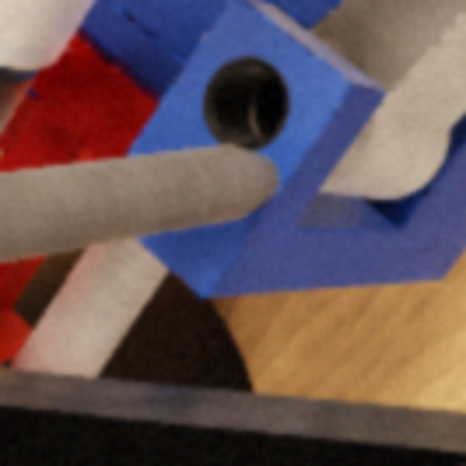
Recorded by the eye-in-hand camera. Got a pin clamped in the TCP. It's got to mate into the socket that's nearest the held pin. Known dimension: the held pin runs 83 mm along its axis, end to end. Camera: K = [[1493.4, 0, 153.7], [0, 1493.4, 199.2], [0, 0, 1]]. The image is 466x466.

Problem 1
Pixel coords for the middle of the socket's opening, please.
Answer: [246, 104]
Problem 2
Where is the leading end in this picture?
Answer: [263, 176]
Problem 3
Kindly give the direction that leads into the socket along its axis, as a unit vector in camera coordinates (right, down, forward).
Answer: [0.49, 0.02, 0.87]
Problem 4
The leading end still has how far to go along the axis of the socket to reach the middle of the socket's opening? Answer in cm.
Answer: 0.15 cm
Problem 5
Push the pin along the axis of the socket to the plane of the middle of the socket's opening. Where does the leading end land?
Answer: [270, 177]
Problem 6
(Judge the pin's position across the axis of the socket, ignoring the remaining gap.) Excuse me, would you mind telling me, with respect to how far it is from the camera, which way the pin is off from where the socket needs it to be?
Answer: Too near the camera
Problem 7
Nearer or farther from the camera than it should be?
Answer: nearer
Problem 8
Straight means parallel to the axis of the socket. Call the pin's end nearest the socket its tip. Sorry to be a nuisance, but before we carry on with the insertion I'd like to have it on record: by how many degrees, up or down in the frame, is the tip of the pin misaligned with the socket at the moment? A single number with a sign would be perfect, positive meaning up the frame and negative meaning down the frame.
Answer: +8°
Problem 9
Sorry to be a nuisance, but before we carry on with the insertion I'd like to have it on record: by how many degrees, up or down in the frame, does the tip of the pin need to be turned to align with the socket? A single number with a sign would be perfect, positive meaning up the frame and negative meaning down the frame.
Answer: -8°
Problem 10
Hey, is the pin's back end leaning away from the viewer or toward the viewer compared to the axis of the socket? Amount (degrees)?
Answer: 11 degrees away
